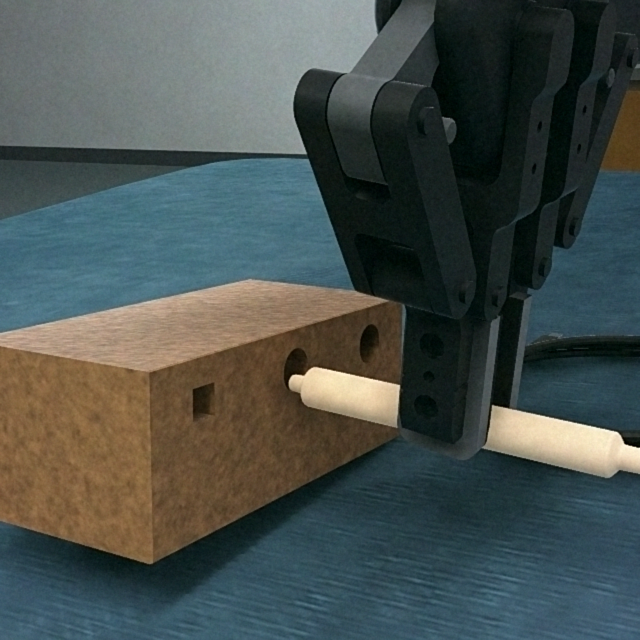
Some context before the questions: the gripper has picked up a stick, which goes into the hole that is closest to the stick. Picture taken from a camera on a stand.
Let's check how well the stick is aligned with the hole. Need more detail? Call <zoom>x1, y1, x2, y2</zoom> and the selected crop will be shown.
<zoom>230, 280, 420, 470</zoom>
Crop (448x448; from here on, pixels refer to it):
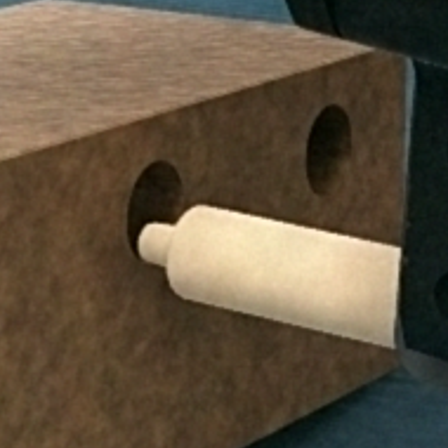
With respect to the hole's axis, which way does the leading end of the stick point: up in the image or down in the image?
Up
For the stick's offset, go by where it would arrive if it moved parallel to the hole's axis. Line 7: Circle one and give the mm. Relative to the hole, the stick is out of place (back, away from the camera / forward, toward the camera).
Forward, toward the camera, 5.5 mm
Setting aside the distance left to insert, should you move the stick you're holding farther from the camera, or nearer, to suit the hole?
Farther
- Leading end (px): [145, 240]
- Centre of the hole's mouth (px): [155, 212]
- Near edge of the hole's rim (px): [127, 207]
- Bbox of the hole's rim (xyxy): [126, 159, 183, 264]
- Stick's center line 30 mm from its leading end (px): [367, 291]
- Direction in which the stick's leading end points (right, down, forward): [-0.84, -0.16, 0.52]
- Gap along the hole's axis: 2.7 mm
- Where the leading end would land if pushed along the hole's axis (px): [126, 237]
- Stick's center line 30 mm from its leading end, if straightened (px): [369, 277]
